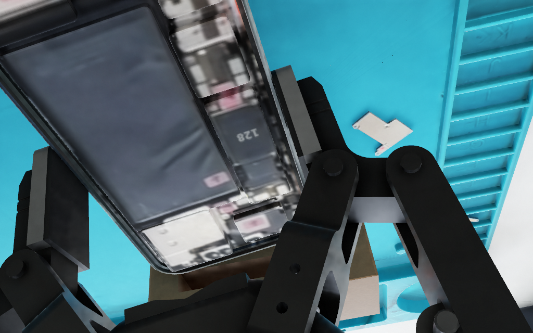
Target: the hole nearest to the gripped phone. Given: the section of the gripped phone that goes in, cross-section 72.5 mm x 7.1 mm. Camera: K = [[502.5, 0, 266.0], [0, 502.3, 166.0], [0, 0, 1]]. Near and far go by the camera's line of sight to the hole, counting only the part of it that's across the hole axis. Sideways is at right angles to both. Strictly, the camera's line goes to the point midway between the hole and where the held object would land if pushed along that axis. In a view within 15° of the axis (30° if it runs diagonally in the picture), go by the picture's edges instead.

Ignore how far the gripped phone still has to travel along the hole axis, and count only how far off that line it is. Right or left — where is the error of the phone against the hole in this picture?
Left

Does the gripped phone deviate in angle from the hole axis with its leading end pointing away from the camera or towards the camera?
Towards

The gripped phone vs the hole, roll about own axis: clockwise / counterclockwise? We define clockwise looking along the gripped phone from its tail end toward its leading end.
Counterclockwise

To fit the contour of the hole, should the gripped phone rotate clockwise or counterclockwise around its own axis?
Clockwise

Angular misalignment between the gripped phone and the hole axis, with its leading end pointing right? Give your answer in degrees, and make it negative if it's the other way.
3

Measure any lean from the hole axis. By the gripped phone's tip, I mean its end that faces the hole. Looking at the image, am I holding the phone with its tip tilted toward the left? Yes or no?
No

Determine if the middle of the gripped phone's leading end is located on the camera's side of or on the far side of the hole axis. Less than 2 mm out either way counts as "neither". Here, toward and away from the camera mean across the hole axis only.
neither

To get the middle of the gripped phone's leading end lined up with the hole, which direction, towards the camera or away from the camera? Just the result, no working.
Away

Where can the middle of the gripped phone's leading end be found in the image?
[241, 249]

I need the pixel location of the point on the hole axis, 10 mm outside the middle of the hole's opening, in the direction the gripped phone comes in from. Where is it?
[251, 258]

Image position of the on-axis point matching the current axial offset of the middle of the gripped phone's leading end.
[245, 245]

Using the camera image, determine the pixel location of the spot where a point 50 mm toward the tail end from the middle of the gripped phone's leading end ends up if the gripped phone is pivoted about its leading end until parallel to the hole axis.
[210, 181]

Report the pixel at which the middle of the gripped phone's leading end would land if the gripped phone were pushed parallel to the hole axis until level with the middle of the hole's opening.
[251, 272]
